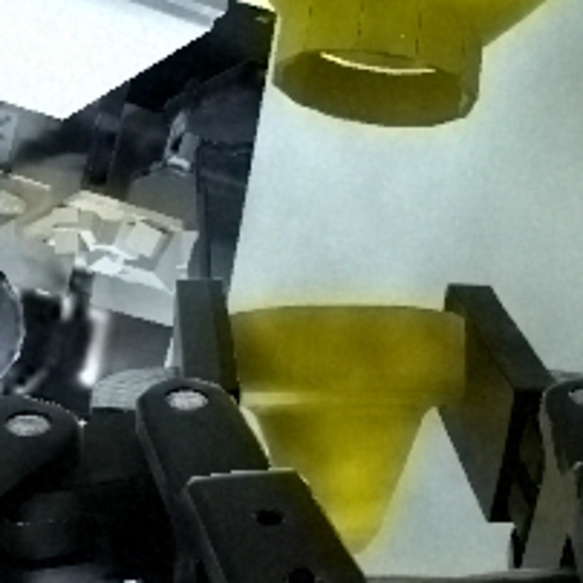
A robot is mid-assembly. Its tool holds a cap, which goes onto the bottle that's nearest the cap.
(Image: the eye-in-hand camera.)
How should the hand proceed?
Swing the cap's tail end 9° to the left, pivoting on its leading end. Move the cap 6.9 mm toward the viewer. Then slide it straight on.
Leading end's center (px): (339, 322)
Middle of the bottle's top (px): (373, 91)
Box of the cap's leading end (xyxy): [214, 303, 464, 338]
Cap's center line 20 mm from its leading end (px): (339, 453)
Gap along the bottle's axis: 35.4 mm
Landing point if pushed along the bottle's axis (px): (370, 106)
